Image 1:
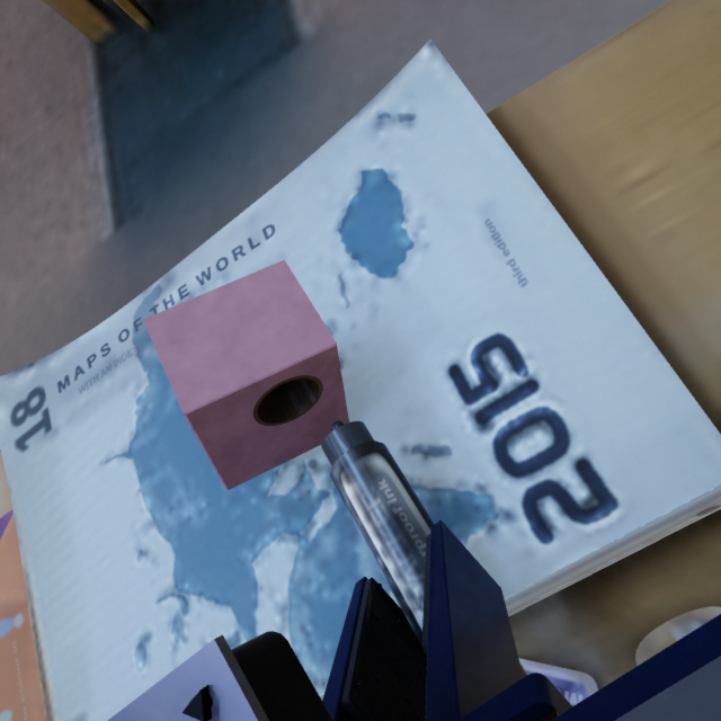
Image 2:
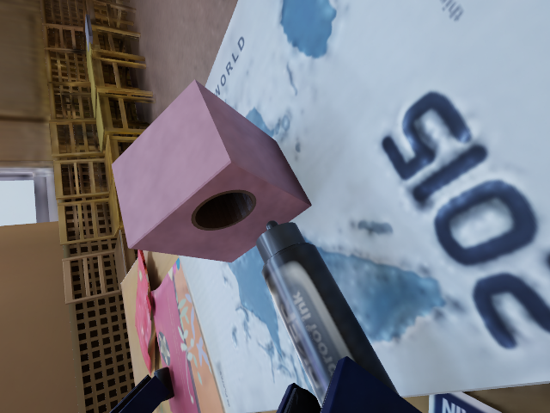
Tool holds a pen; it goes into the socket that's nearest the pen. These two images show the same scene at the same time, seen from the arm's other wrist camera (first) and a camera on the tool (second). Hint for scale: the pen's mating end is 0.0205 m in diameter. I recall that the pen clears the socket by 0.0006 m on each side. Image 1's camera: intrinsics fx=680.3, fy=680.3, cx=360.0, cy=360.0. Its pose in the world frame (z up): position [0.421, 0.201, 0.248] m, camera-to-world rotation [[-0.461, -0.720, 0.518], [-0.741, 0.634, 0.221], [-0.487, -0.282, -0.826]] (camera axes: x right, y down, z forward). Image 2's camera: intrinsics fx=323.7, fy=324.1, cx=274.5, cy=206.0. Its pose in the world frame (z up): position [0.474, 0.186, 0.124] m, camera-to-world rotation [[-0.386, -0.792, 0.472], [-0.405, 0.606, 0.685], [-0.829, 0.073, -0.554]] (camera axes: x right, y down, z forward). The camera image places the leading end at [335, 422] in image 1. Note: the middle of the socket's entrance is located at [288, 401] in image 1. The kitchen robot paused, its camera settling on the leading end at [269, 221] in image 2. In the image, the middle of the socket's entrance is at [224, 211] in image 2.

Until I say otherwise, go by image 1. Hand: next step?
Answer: Swing the pen's back end 2° toward the camera, pivoting on its leading end. Move the pen 9.8 mm left and 9.4 mm toward the camera. Then guide it straight in.
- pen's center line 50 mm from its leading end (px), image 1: [413, 555]
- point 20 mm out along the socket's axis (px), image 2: [243, 259]
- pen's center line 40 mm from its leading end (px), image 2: [323, 329]
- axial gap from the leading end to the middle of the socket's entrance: 10.0 mm
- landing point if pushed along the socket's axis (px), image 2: [259, 199]
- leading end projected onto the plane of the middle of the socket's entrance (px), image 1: [322, 399]
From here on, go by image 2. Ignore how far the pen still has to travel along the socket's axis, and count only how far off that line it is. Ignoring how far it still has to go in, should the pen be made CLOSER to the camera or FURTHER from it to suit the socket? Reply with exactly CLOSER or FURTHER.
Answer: CLOSER
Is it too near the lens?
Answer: No
